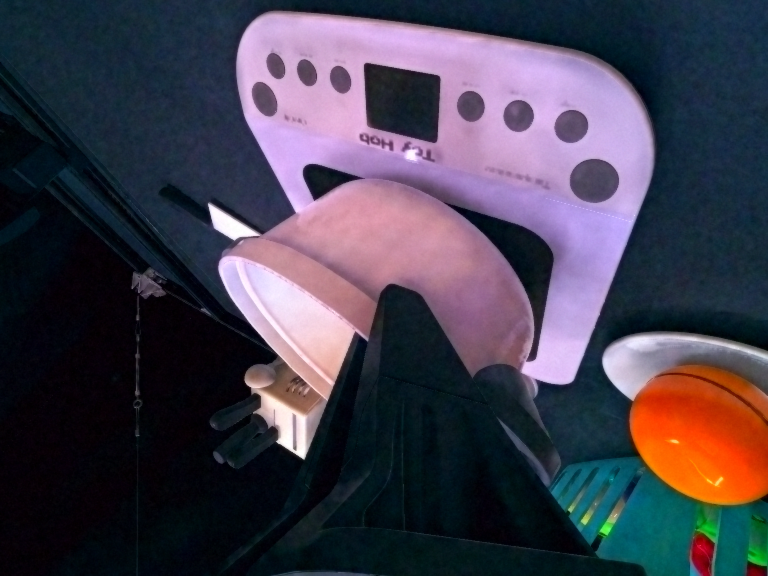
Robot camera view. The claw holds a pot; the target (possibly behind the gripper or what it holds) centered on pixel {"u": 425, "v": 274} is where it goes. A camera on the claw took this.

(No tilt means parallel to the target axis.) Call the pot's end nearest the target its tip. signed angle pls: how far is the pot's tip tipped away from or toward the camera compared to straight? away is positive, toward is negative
+2.5°

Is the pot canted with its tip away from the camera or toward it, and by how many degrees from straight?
Tip away from the camera, 2.5°

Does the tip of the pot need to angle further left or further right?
Further left

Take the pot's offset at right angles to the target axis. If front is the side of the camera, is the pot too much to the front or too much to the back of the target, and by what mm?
Too much to the front, 26.5 mm.
